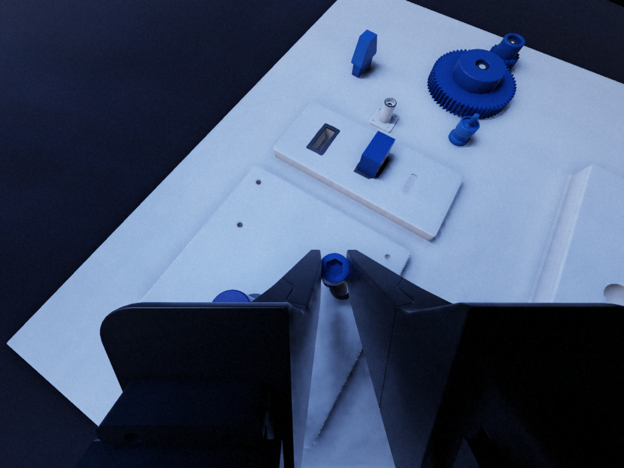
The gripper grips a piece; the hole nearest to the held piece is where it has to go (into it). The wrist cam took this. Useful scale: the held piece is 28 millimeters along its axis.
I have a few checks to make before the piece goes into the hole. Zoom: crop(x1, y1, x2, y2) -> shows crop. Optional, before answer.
crop(280, 250, 380, 350)
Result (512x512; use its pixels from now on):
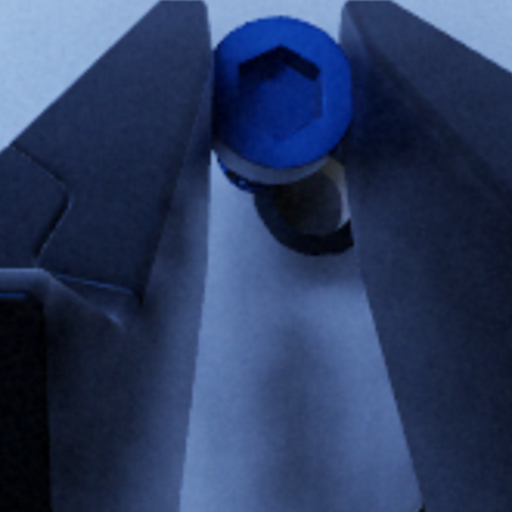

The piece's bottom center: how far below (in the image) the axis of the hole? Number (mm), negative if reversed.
-2.8

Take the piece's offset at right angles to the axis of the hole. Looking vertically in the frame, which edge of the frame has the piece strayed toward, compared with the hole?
The top edge

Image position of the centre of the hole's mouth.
(314, 193)

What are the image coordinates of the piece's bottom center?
(255, 152)

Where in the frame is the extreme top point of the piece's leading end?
(254, 112)

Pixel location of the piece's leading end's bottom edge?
(256, 193)

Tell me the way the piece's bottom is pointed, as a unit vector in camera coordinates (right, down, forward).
[-0.01, 0.34, 0.94]

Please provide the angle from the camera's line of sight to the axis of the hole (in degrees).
11°
